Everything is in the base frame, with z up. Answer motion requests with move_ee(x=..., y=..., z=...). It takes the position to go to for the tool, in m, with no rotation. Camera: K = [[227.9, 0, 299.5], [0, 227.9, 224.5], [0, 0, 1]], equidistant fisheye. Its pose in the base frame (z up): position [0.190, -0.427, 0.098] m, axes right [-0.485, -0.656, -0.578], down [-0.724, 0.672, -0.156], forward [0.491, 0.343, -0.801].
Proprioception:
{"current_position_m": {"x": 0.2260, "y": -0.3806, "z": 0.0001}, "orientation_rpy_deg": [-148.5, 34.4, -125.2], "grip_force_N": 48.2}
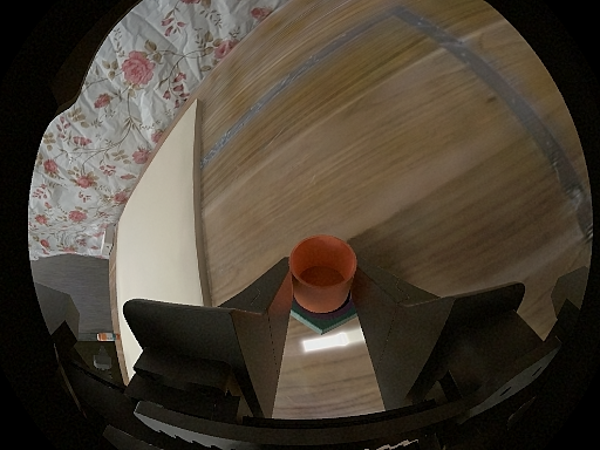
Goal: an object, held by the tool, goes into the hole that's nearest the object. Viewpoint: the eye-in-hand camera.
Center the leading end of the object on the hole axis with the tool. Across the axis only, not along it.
move_ee(x=0.2282, y=-0.3839, z=-0.0025)

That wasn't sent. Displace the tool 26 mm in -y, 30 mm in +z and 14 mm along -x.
move_ee(x=0.2120, y=-0.4066, z=0.0301)
